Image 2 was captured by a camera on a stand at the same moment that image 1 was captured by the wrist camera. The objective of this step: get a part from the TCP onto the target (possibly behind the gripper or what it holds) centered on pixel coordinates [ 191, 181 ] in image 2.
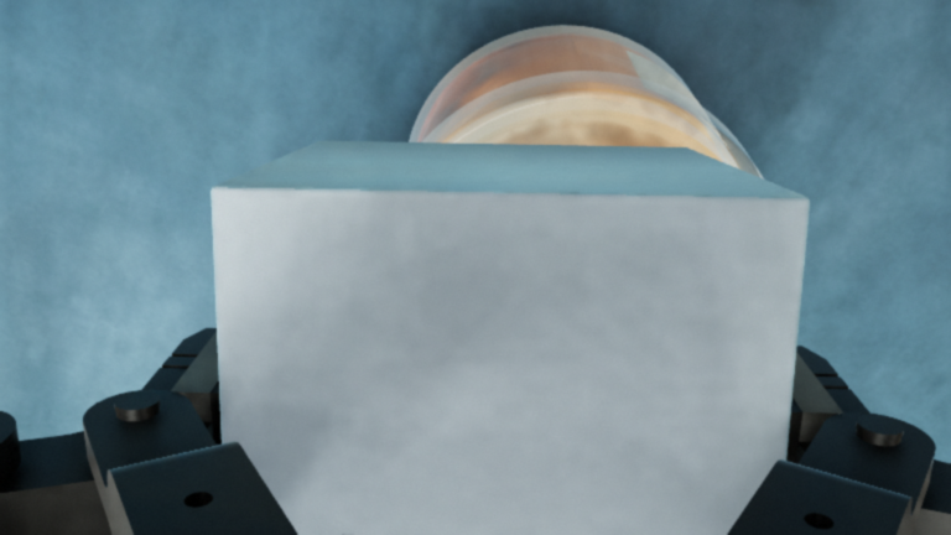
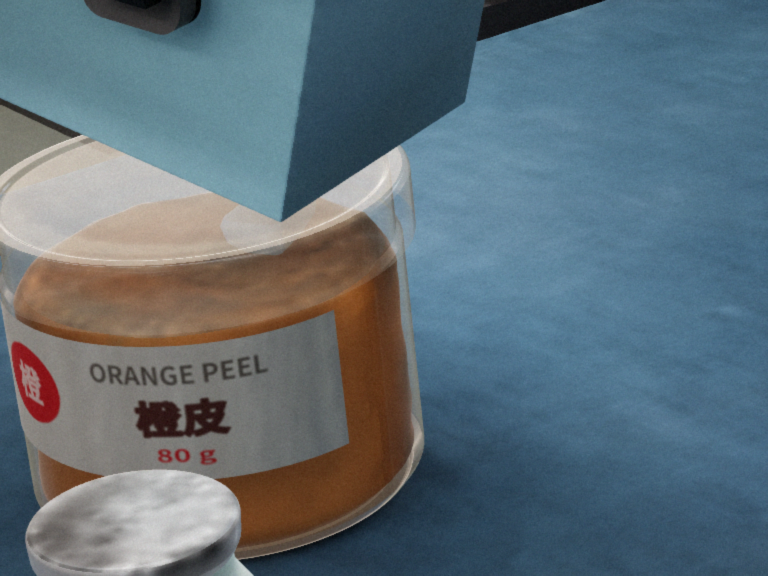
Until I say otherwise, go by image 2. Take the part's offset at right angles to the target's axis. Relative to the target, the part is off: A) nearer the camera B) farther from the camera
B
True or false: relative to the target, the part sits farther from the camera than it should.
True
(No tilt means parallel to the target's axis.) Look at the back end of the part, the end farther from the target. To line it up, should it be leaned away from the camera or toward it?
Away
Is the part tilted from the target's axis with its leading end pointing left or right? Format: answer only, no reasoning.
left
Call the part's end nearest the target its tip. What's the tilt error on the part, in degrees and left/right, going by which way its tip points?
14° left
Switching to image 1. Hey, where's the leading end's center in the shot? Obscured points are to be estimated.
[498, 322]
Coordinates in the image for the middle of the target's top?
[579, 292]
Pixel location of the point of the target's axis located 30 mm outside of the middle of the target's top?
[595, 376]
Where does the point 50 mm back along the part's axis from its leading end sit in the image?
[501, 414]
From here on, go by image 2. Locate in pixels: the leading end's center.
[230, 97]
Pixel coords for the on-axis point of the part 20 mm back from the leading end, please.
[242, 6]
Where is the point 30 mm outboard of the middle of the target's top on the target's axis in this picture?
[171, 35]
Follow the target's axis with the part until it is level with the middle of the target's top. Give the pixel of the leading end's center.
[237, 151]
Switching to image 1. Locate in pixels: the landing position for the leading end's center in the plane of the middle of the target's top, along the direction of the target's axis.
[497, 293]
